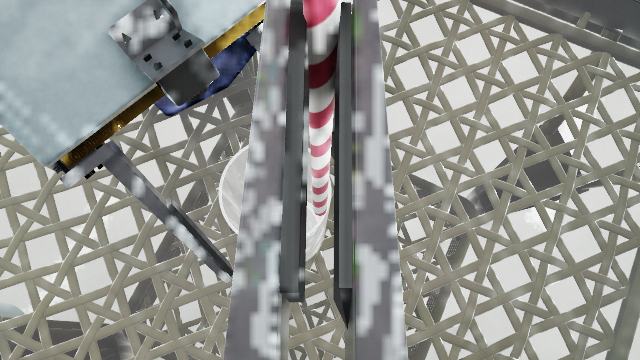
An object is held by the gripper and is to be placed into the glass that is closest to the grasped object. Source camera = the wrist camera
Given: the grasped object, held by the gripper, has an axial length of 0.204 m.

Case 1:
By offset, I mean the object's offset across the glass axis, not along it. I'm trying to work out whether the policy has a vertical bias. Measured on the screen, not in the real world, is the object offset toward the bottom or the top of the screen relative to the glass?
Bottom
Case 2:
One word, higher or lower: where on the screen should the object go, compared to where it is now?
higher
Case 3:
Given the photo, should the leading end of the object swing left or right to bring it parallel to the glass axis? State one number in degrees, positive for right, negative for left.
0
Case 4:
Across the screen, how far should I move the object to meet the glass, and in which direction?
23.0 mm to the left
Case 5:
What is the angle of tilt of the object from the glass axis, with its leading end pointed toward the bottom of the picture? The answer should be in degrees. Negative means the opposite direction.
1
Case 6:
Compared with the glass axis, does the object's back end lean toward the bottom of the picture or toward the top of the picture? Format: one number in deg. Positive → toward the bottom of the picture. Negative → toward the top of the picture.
-1
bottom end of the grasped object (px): (320,209)
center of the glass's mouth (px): (274,190)
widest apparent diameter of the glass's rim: 107 px
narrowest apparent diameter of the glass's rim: 101 px
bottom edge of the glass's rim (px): (273,244)
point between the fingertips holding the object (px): (321,42)
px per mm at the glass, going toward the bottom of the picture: 1.9
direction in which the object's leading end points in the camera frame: [0.00, 0.28, 0.96]
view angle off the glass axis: 15°
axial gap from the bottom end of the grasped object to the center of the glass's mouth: 6.5 mm
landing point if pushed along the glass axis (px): (320,212)
